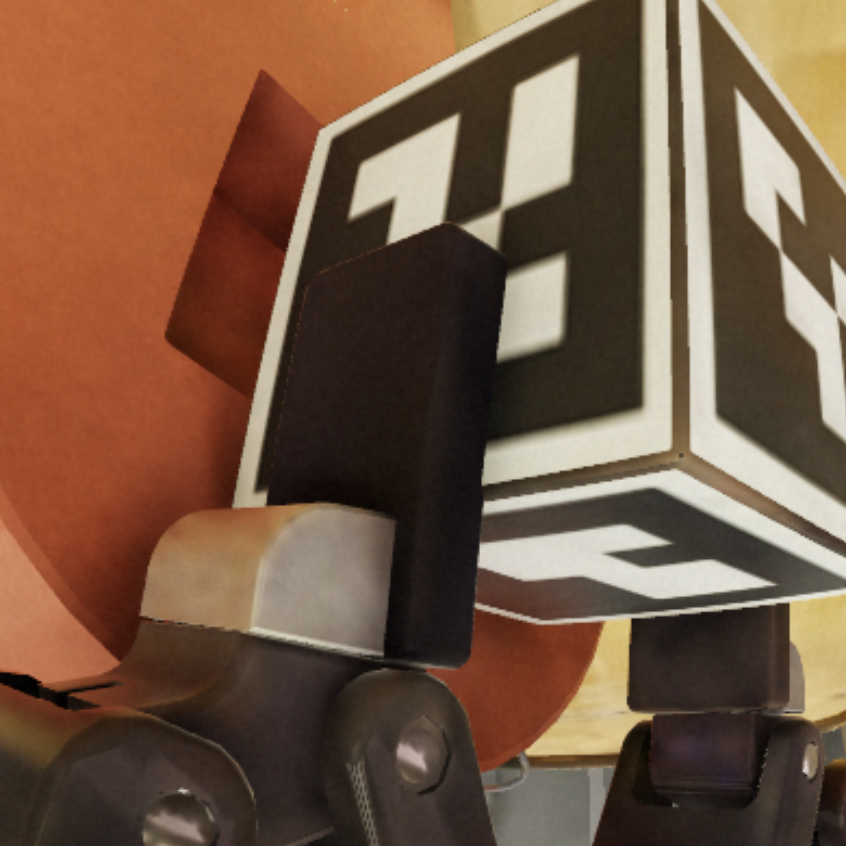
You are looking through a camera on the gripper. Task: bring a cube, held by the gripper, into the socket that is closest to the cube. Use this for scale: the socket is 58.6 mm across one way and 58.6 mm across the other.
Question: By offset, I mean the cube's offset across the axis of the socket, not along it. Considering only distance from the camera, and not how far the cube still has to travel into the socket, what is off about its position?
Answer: It is too close to the camera
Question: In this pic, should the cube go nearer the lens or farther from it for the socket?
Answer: Farther
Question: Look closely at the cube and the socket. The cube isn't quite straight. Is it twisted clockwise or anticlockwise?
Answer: anticlockwise
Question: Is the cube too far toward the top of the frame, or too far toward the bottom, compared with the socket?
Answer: Too far toward the bottom
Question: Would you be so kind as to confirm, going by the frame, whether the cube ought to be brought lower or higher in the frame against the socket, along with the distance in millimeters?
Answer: Higher, 17 mm
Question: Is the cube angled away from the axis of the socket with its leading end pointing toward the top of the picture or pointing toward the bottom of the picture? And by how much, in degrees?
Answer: 8° up
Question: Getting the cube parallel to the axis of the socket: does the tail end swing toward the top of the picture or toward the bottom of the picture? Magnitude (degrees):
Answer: 8° up
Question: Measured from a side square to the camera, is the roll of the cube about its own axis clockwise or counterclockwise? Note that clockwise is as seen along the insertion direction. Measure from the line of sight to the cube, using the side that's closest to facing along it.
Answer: clockwise
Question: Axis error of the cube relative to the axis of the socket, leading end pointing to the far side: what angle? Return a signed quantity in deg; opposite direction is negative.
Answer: 11
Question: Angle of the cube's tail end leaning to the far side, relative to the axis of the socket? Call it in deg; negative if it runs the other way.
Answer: -11
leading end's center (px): [428, 392]
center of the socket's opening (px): [360, 297]
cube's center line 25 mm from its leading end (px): [572, 353]
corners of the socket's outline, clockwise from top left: [261, 67], [481, 271], [481, 543], [162, 339]
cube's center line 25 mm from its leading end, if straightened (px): [575, 317]
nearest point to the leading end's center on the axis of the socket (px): [398, 274]
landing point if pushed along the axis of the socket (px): [387, 412]
